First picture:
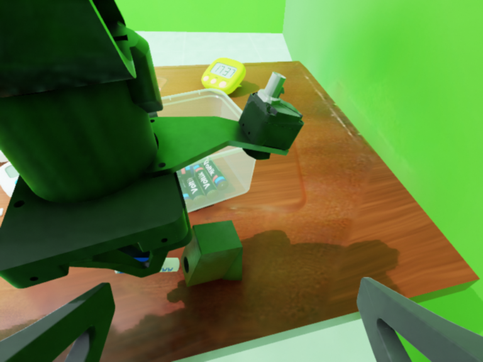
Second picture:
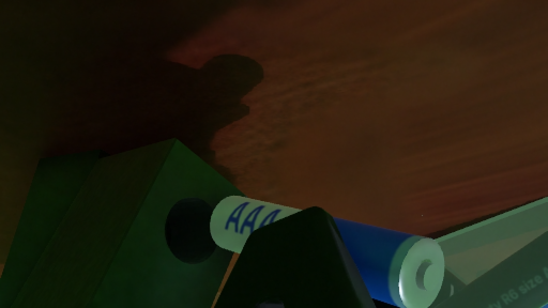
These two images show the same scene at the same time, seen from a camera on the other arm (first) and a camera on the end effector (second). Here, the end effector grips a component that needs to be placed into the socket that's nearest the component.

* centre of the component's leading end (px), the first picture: (177, 264)
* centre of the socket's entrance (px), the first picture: (186, 264)
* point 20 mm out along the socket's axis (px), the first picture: (159, 270)
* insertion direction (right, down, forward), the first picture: [0.87, -0.05, 0.48]
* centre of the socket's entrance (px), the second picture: (193, 230)
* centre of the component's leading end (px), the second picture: (230, 222)
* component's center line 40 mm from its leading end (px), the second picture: (399, 268)
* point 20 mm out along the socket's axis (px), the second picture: (264, 223)
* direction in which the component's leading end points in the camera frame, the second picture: [-0.65, -0.08, 0.76]
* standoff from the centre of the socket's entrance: 5.7 mm
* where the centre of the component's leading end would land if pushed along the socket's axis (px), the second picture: (212, 223)
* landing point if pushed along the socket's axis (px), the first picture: (184, 263)
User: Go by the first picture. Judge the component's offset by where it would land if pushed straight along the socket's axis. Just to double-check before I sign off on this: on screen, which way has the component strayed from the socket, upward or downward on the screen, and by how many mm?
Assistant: Upward, 1.6 mm
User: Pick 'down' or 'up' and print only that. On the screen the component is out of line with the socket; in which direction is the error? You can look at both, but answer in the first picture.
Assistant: up
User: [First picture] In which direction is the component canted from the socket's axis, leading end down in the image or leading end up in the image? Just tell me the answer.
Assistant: down
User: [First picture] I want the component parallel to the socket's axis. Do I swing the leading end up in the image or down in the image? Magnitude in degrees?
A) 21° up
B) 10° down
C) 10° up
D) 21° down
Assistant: C
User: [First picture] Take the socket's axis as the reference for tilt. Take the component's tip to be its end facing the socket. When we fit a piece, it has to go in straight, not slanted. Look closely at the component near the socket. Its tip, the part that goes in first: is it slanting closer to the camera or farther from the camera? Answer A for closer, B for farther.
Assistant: B
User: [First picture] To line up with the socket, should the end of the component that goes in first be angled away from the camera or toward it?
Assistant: toward
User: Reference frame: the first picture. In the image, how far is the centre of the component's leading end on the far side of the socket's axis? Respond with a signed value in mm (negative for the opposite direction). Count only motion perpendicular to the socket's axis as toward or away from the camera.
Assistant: +4.5
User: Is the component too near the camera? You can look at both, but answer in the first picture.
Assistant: No
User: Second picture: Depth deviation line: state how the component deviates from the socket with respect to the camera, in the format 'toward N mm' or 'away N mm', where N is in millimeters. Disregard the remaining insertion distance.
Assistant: away 4.7 mm
